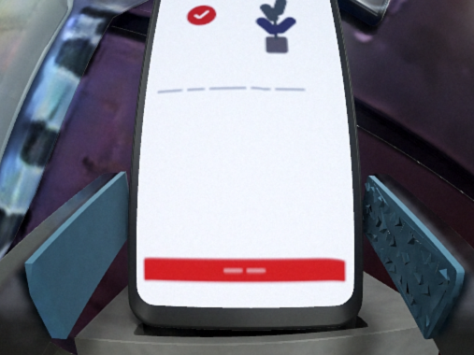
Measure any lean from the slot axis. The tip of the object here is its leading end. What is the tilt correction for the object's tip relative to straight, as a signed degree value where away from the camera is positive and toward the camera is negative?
+9.7°
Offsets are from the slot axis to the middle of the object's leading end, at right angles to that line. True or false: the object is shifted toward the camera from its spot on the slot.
True
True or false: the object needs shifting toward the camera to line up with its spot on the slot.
False
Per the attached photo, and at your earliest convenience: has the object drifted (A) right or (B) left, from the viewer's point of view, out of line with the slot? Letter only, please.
B
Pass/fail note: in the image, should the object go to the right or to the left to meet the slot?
To the right
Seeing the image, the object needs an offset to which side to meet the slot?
The right
